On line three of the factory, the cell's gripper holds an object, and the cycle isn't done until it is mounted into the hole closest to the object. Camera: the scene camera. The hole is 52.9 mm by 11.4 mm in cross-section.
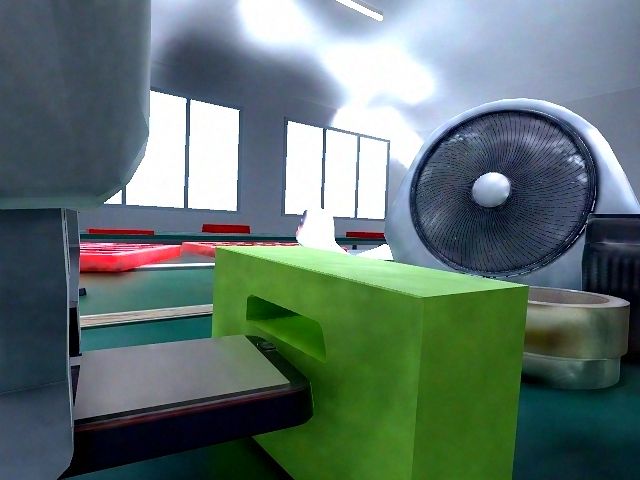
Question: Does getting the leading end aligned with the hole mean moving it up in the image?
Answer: yes
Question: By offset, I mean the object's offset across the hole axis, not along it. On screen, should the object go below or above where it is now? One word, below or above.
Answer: above
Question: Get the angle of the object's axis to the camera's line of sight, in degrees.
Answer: 68°
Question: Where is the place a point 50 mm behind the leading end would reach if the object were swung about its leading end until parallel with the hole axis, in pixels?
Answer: (112, 404)
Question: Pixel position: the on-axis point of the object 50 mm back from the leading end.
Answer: (109, 396)
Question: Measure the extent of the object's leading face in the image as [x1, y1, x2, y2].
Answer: [262, 336, 318, 411]
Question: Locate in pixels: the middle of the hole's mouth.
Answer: (281, 323)
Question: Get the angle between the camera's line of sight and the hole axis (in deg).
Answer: 59°
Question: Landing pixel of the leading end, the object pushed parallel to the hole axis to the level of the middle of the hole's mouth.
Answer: (298, 366)
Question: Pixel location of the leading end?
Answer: (286, 369)
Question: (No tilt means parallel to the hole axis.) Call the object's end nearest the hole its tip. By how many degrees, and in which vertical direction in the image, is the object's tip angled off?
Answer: 2° down
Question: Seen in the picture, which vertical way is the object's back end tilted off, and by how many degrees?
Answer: Up, 2°
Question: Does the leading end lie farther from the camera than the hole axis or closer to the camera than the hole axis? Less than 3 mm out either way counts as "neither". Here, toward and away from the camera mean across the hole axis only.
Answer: closer
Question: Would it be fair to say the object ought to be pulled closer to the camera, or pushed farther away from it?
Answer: pushed
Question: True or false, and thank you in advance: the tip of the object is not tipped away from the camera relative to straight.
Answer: True
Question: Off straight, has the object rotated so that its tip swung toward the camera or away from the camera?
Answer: Toward the camera
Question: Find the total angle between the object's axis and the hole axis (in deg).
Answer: 9°
